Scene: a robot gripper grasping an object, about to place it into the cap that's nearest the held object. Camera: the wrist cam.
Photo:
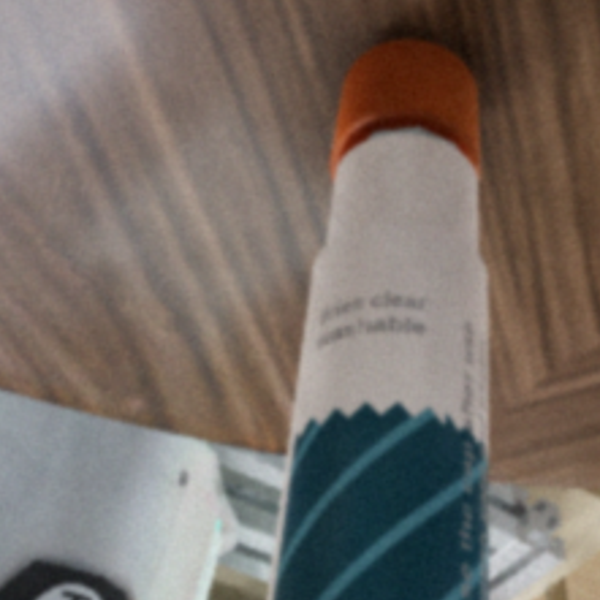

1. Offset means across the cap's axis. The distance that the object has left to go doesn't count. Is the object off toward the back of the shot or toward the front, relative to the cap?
Toward the front

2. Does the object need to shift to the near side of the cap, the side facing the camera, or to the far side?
far

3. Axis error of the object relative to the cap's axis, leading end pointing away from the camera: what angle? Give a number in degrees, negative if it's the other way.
-8

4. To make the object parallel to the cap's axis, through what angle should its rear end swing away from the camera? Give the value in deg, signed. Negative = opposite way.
-8
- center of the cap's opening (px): (405, 169)
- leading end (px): (408, 167)
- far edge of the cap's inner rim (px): (401, 220)
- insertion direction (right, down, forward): [-0.03, -0.62, 0.78]
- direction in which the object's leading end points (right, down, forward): [-0.02, -0.72, 0.69]
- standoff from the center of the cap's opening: 8 mm
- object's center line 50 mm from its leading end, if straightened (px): (391, 408)
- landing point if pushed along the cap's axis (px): (410, 138)
